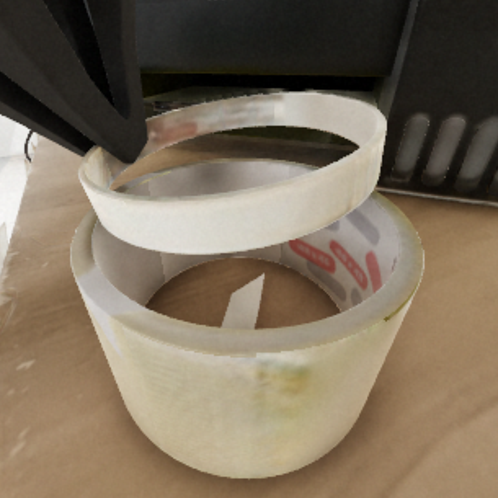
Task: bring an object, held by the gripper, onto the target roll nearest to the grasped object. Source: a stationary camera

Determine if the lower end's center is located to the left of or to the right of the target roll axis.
left

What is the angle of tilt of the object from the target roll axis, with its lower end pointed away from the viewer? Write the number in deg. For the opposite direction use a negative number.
+3

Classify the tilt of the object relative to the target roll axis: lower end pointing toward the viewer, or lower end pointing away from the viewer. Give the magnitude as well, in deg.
3° away

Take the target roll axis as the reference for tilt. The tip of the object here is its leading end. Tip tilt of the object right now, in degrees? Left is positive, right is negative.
-8°

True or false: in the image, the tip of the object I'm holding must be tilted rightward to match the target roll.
False

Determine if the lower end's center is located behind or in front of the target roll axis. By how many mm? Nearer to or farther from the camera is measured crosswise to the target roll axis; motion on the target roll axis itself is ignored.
16.7 mm behind

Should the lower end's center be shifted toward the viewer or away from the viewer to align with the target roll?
toward
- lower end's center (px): (231, 166)
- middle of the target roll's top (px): (242, 210)
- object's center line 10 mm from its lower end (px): (226, 135)
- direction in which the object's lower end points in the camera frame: [0.15, 0.82, 0.55]
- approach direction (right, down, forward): [0.01, 0.85, 0.52]
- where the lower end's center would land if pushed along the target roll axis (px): (231, 185)
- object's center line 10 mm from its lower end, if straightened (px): (231, 134)
